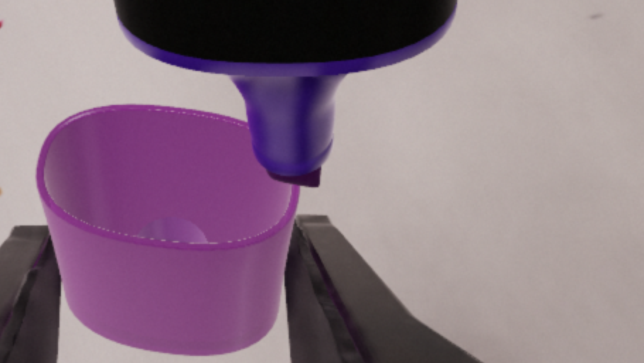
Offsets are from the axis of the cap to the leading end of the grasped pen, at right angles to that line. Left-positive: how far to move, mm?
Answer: 12.9 mm
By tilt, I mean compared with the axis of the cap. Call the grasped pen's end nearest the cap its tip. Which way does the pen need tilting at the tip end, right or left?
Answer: Left
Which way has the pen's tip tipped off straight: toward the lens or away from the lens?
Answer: Toward the lens, by 6.6°.
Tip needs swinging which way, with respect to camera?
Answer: Away from the camera.
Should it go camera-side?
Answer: No.
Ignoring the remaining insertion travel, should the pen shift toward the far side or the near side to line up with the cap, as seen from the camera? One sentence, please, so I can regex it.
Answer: It should shift toward the far side.
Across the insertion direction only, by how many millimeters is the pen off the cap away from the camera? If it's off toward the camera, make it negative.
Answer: -1.8 mm
